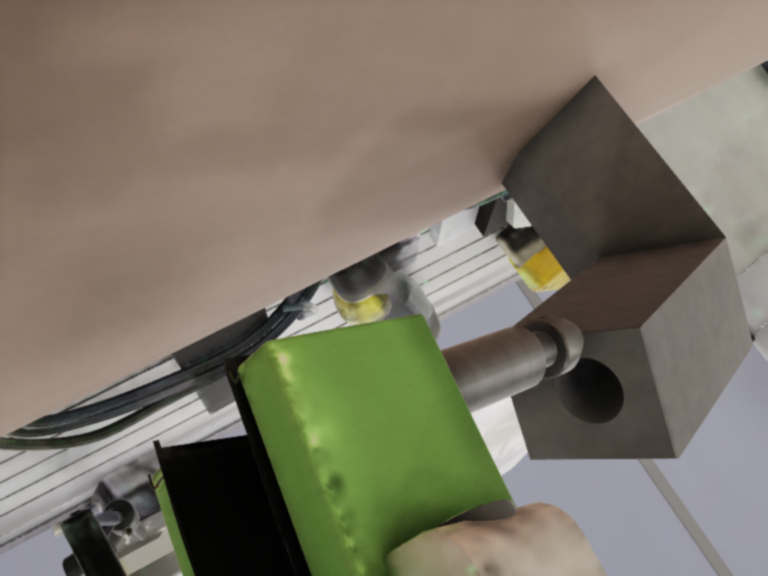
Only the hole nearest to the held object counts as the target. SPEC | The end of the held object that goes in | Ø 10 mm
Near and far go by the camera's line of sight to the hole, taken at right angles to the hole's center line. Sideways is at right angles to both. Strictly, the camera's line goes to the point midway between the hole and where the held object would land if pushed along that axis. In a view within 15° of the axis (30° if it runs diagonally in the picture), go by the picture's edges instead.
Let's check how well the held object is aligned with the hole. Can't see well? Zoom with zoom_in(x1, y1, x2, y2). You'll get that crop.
zoom_in(350, 130, 700, 480)
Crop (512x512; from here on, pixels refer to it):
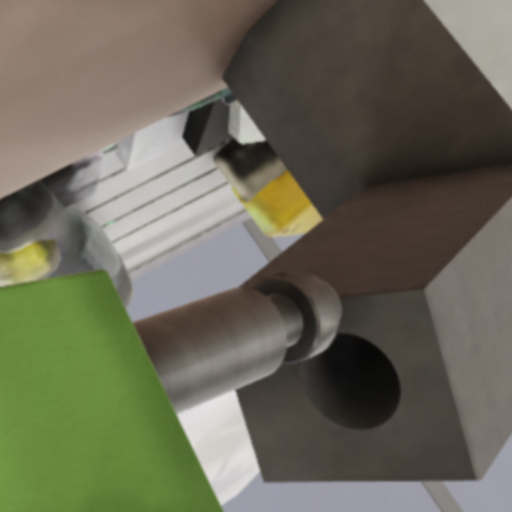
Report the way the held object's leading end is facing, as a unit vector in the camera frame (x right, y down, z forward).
[0.70, -0.17, 0.70]
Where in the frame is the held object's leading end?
x=319, y=305
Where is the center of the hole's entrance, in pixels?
x=349, y=381
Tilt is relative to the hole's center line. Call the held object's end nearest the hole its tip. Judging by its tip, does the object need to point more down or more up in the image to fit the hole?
up
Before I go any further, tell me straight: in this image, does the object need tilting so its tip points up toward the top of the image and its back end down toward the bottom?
Yes
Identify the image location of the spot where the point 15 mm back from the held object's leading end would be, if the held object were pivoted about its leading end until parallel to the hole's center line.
x=260, y=358
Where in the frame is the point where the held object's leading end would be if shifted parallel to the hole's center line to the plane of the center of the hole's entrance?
x=335, y=290
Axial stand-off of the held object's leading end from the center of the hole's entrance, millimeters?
4.8 mm
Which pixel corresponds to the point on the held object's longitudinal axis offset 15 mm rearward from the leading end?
x=241, y=335
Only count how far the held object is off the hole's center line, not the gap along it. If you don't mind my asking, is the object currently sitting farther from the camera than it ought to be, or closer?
closer
